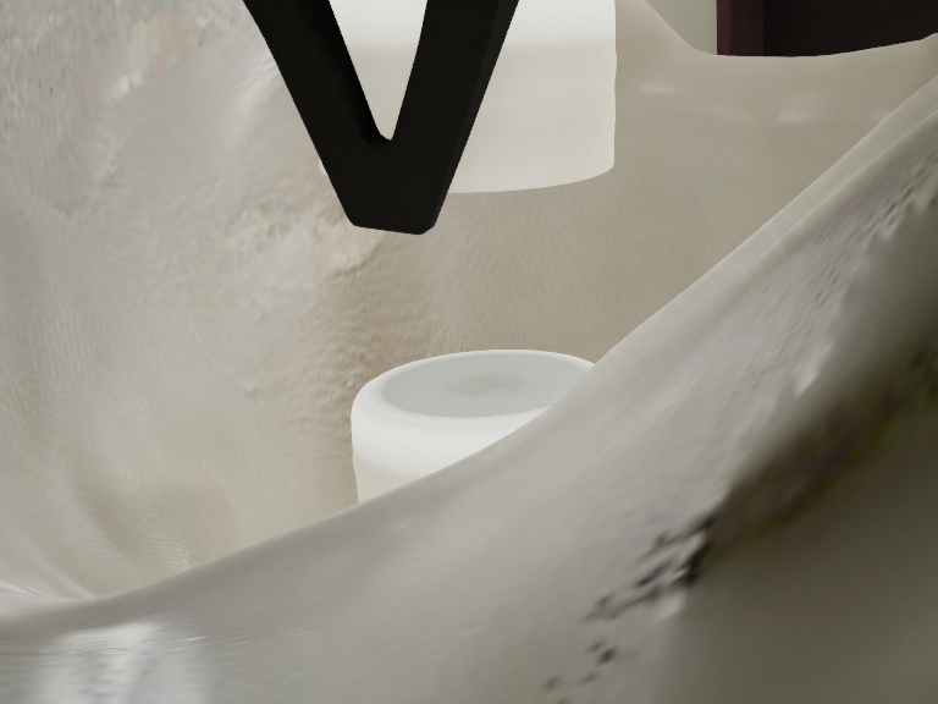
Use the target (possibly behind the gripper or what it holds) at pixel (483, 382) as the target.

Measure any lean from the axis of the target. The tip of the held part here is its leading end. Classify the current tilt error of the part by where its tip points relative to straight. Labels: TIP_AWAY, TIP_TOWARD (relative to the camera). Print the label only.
TIP_AWAY
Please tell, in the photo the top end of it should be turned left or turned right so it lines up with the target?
left
